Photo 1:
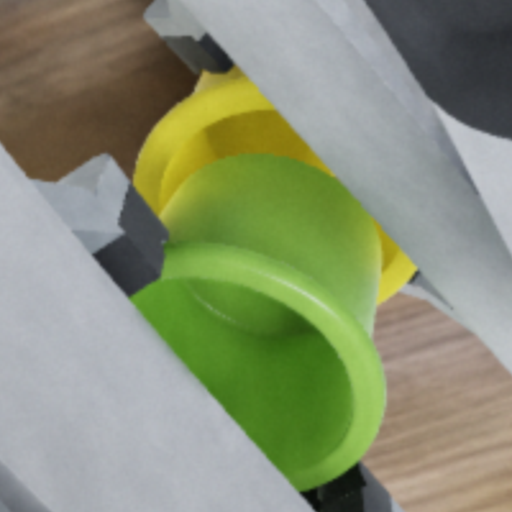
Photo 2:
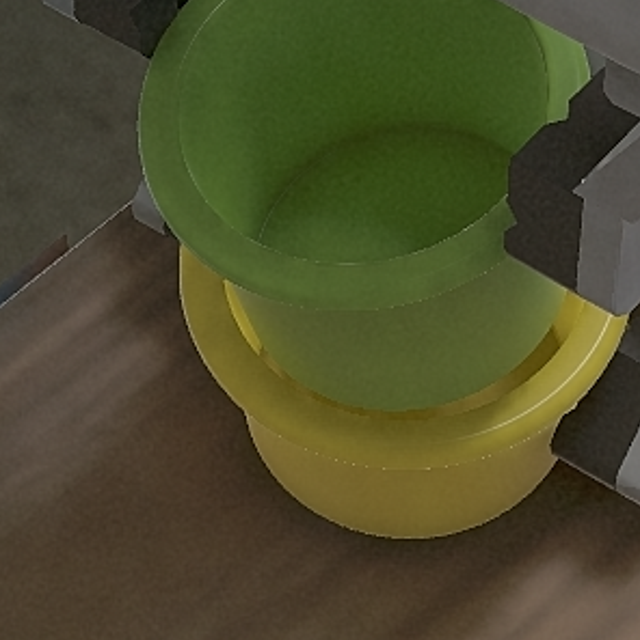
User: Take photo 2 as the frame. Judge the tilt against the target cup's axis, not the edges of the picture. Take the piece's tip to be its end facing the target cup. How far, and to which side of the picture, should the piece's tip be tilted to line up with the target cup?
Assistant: 6.7° to the left
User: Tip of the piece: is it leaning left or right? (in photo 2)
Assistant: Right.
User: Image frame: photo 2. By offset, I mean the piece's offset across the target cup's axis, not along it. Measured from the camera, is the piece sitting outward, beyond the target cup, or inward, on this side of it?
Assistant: Inward
